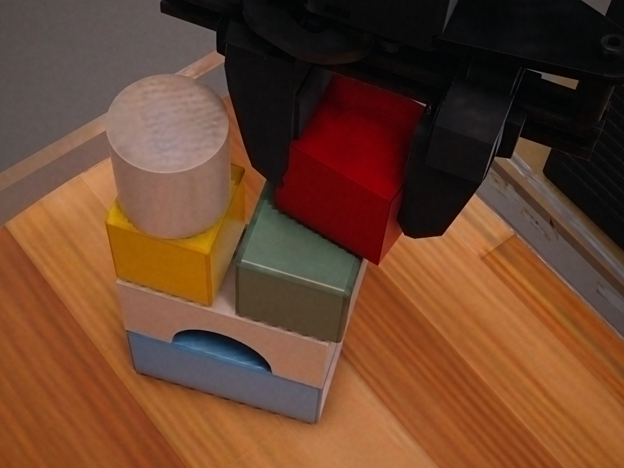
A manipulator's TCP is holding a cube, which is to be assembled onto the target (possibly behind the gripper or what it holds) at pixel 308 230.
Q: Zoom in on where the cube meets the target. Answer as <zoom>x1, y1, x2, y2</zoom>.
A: <zoom>210, 50, 560, 400</zoom>
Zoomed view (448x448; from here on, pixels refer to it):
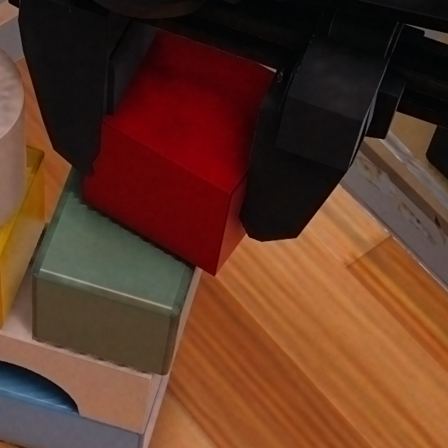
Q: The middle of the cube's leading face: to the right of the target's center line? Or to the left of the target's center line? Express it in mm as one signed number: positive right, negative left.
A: +11
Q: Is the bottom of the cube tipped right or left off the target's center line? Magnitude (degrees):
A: 0°
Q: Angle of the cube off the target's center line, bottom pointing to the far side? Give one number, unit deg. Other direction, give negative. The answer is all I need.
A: 0
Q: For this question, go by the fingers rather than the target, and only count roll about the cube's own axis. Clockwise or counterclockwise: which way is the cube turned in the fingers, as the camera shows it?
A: clockwise
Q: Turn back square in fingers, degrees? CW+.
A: -11°
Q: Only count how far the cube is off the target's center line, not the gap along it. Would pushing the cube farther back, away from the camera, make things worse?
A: Yes
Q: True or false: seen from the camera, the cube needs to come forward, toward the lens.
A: True
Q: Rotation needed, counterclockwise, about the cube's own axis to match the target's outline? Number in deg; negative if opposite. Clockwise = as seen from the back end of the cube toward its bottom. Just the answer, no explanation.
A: +16
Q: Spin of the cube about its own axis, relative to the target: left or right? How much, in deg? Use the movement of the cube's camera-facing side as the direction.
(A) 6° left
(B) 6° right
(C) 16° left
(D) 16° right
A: C
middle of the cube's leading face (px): [186, 188]
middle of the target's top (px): [125, 231]
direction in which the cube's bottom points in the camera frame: [-0.05, 0.53, 0.85]
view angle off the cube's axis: 34°
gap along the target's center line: 2 mm
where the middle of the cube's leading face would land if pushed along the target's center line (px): [185, 192]
